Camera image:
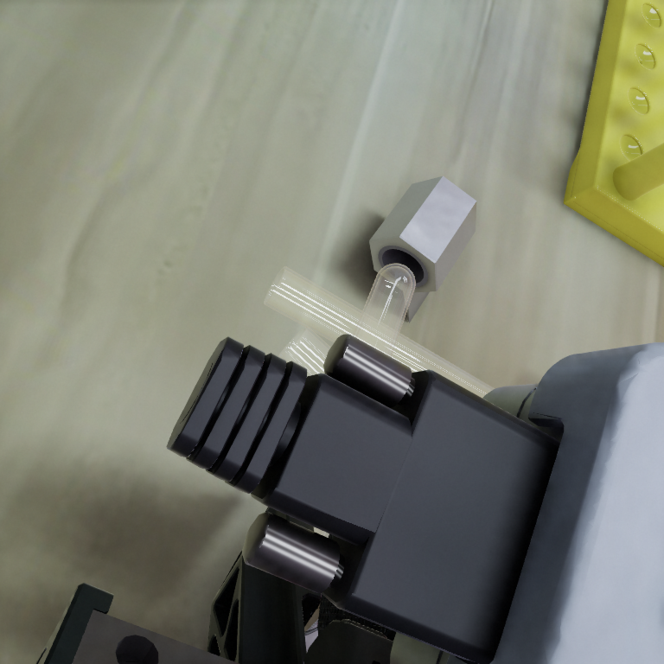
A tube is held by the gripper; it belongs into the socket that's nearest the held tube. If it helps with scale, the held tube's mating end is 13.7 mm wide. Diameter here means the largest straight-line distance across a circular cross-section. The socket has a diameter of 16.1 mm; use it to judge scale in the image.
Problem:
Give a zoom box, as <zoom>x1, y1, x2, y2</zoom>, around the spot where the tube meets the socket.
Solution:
<zoom>330, 200, 480, 350</zoom>
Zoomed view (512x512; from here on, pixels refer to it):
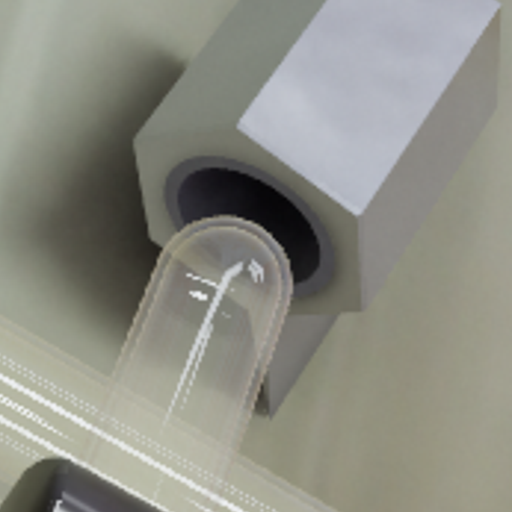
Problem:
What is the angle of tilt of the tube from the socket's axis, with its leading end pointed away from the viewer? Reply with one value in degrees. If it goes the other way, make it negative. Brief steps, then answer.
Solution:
If it were straight, the tube would be seen about 56° from end-on
It's seen about 59° from end-on
Its back end leans 59 - 56 = 3° away from the viewer, so its leading end points toward the viewer
Answer: -3
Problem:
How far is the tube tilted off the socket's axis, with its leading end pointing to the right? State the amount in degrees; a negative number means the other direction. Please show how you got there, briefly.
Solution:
Leading end at (243, 229)
20 mm back along its center line: (179, 398)
If it were straight, that would be at (142, 372)
The difference has a component of 45.4 px to the right
At about 10.47 px/mm, that's 45.4 / 10.47 = 4.3 mm
Its back end leans asin(4.3 / 20) = 12° that way, so its leading end points to the left
Answer: -12
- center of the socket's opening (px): (247, 228)
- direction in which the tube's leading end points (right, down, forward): [0.35, -0.86, 0.38]
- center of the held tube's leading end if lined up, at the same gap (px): (242, 235)
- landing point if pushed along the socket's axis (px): (248, 221)
